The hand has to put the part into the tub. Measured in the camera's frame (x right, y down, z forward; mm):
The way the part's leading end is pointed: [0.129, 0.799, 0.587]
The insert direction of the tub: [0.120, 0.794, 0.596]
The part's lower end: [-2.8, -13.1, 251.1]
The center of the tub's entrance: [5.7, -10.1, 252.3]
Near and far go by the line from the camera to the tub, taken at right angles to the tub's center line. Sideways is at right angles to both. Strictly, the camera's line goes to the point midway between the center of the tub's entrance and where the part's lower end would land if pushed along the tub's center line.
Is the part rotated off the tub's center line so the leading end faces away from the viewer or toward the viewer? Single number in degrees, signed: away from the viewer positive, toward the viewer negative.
-1

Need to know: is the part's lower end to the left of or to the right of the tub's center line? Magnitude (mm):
7.9 mm left

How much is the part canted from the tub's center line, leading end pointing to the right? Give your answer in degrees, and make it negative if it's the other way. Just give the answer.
0

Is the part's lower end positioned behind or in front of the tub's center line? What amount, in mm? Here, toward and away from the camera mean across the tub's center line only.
1.5 mm behind
